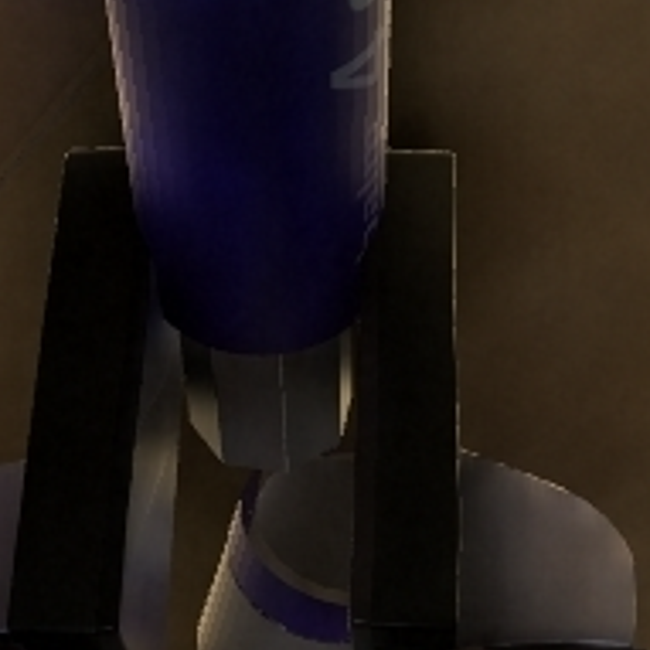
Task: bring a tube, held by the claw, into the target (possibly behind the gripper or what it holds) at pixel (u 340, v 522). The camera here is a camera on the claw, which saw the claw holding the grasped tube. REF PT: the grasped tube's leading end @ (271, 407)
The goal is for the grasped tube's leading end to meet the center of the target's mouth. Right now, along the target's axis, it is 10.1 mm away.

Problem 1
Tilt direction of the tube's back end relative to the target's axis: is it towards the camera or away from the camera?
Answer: towards
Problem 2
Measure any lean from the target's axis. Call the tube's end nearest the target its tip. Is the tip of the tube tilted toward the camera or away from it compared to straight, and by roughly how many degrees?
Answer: Away from the camera, 11°
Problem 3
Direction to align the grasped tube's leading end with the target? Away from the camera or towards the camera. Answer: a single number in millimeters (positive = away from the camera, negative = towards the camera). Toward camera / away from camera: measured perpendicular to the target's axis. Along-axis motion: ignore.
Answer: -0.1
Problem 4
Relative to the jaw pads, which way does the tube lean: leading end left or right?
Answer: left
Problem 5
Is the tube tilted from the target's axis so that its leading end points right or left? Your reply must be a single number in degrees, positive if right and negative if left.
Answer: 12
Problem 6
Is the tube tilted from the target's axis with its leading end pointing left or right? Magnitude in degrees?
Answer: 12 degrees right
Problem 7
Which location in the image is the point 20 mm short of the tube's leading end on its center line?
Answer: (263, 245)
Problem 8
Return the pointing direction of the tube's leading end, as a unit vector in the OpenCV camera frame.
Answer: [-0.03, 0.63, 0.77]
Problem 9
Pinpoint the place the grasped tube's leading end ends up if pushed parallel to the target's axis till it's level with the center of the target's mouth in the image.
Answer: (244, 485)
